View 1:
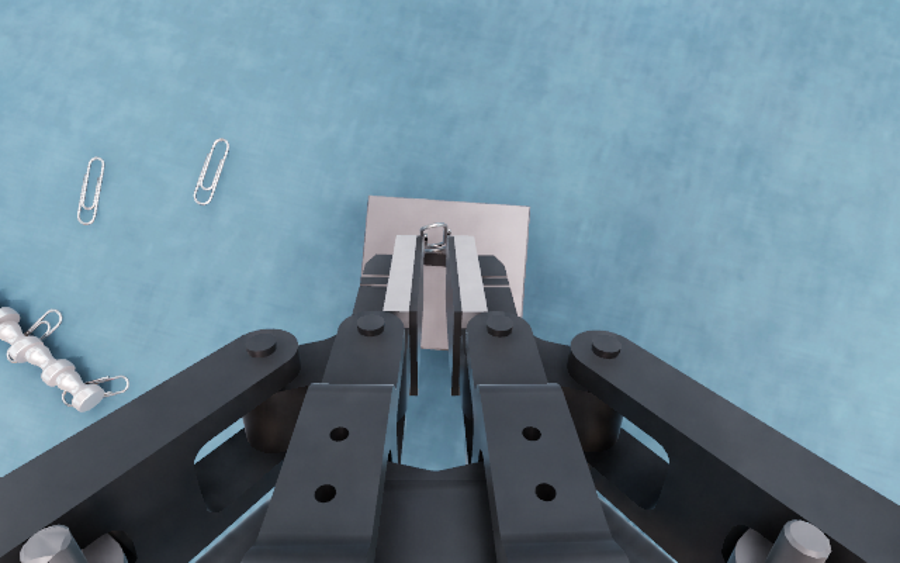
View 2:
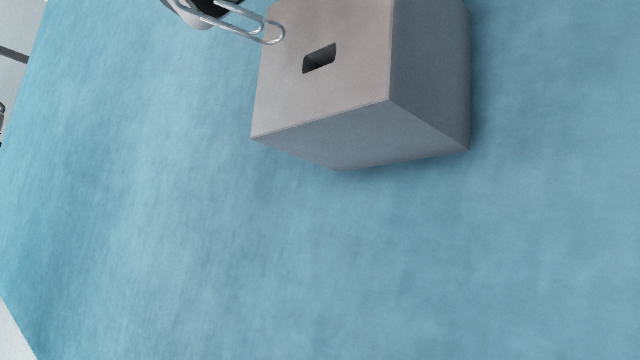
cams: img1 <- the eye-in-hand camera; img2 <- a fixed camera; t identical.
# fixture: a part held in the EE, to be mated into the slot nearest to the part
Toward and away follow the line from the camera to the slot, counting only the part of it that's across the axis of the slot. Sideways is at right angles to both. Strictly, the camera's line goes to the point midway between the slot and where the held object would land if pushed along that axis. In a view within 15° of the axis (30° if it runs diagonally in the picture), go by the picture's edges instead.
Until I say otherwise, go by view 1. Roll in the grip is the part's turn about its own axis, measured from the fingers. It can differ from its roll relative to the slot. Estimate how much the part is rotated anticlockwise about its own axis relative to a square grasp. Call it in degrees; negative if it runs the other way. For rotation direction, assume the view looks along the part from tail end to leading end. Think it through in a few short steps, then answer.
Across its leading end, its midline runs from (424, 252) to (445, 249)
Square in the fingers, that would run from (424, 250) to (445, 251)
So it's rolled about 11° anticlockwise
So: +11

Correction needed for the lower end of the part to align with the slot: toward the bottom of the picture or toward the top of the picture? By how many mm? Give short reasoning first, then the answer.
Leading end at (435, 250), slot at (437, 256)
Gap along the axis ≈ 12.7 mm
Pushed straight in, it lands at (438, 255)
Its miss has a component of 0.8 px toward the top of the picture
Scale that way ≈ 3.19 px/mm
Offset = 0.8 / 3.19 = 0.3 mm
So: down, 0.3 mm

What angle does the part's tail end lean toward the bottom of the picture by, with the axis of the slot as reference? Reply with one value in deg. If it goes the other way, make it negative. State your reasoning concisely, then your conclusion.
Leading end at (435, 250)
20 mm back along its center line: (435, 233)
If it were straight, that would be at (427, 241)
The difference has a component of 7.5 px toward the top of the picture
At about 3.95 px/mm, that's 7.5 / 3.95 = 1.9 mm
Its tail end leans asin(1.9 / 20) = 5° that way, so its leading end points toward the bottom of the picture
So: -5

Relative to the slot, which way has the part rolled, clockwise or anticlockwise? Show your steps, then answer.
Across its leading end, its midline runs from (424, 252) to (445, 249)
Matched to the slot, that would run from (424, 249) to (445, 251)
So it's rolled about 15° anticlockwise
So: anticlockwise

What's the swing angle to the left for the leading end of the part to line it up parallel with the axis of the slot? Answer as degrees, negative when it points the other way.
-5
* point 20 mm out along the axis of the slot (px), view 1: (430, 248)
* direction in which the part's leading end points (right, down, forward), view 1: [-0.03, 0.16, 0.99]
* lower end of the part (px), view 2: (282, 38)
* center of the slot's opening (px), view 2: (318, 58)
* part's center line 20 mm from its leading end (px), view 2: (210, 8)
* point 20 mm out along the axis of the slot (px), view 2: (261, 23)
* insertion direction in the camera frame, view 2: [0.69, 0.24, 0.68]
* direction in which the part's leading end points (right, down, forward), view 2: [0.75, 0.13, 0.64]
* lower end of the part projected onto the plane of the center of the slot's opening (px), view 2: (317, 60)

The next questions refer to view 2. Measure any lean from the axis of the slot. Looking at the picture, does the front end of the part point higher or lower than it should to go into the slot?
higher
